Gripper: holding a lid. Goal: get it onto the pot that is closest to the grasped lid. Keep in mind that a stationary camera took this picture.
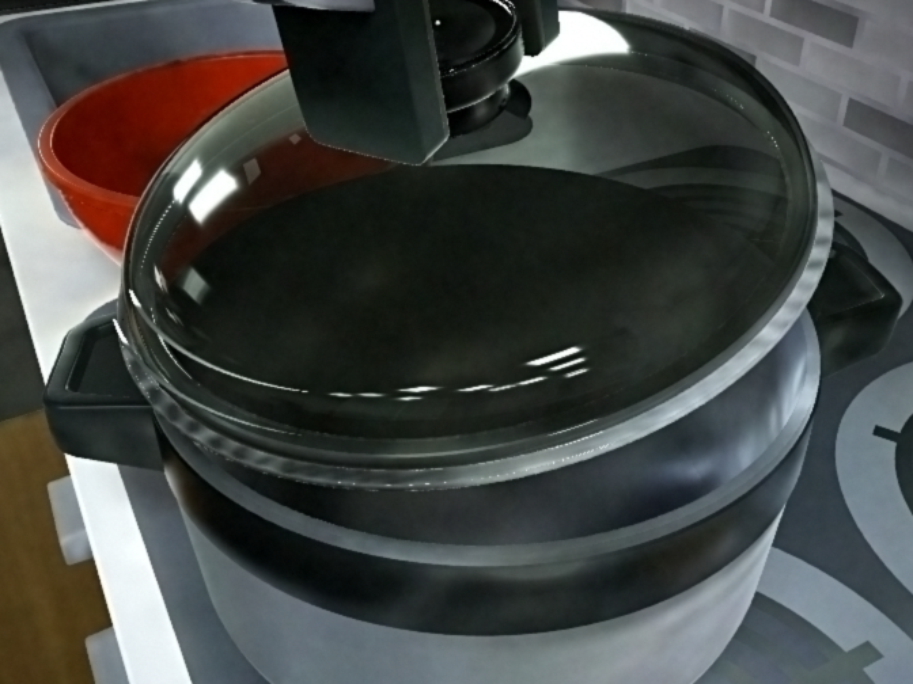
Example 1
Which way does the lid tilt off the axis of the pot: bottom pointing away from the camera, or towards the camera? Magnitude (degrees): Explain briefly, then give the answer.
If it were straight, the lid would be seen about 61° from end-on
It's seen about 55° from end-on
Its top leans 61 - 55 = 6° towards the camera, so its bottom points away from the camera
Final answer: Away, 6 degrees

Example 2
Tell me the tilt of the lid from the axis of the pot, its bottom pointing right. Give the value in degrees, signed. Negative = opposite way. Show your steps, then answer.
Bottom at (465, 219)
10 mm back along its center line: (454, 171)
If it were straight, that would be at (464, 167)
The difference has a component of 10.1 px left
At about 5.93 px/mm, that's 10.1 / 5.93 = 1.7 mm
Its top leans asin(1.7 / 10) = 10° that way, so its bottom points right
Final answer: 10

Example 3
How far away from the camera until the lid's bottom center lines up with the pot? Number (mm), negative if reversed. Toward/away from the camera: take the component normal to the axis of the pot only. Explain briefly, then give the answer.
Bottom at (465, 219), pot at (472, 308)
Gap along the axis ≈ 18.9 mm
Pushed straight on, it lands at (465, 308)
Its miss has a component of 0.8 px towards the camera
Scale that way ≈ 3.02 px/mm
Offset = 0.8 / 3.02 = 0.3 mm
Final answer: 0.3
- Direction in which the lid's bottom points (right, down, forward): [0.17, 0.76, 0.63]
